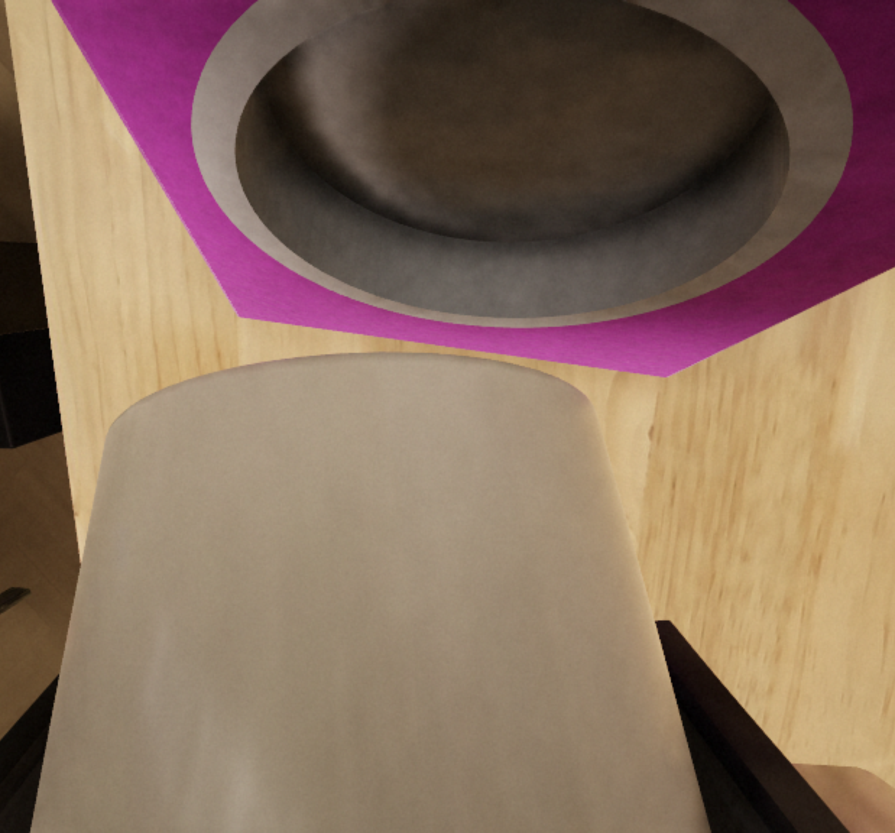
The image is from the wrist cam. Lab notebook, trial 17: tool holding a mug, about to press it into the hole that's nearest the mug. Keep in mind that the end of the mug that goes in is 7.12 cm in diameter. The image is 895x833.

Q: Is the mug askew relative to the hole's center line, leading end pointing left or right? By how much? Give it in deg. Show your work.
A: Leading end at [360, 442]
30 mm back along its center line: [370, 654]
If it were straight, that would be at [331, 649]
The difference has a component of 41.2 px right
At about 7.19 px/mm, that's 41.2 / 7.19 = 5.7 mm
Its rear end leans asin(5.7 / 30) = 11° that way, so its leading end points left
Final answer: left, 11°
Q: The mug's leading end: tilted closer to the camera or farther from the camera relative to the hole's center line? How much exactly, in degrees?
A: farther, 7°
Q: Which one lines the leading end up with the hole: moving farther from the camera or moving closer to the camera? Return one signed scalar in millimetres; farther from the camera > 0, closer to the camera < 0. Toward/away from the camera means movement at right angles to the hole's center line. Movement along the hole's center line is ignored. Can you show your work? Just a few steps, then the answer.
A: Leading end at [360, 442], hole at [489, 222]
Gap along the axis ≈ 33.6 mm
Pushed straight in, it lands at [388, 241]
Its miss has a component of 30.7 px farther from the camera
Scale that way ≈ 3.36 px/mm
Offset = 30.7 / 3.36 = 9.1 mm
Final answer: -9.1
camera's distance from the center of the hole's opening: 8.9 cm
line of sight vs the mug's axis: 74°
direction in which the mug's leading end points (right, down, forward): [-0.07, -0.95, 0.31]
